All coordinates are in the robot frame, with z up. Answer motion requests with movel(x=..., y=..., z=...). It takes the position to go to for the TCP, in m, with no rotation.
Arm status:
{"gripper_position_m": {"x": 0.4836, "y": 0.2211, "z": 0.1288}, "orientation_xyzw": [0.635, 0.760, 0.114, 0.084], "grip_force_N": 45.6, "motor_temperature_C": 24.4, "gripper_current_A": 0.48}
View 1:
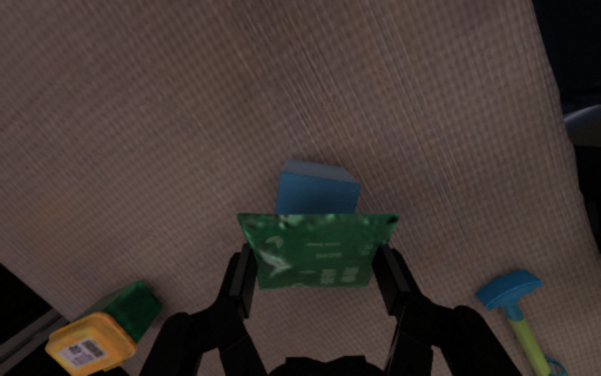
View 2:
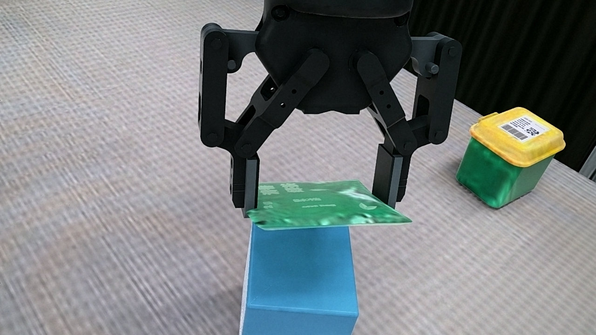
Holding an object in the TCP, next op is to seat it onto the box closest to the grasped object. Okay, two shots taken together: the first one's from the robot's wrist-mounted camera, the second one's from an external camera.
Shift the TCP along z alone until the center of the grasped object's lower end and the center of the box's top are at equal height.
movel(x=0.4836, y=0.2211, z=0.0835)
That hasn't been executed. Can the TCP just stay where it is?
movel(x=0.4836, y=0.2211, z=0.1288)
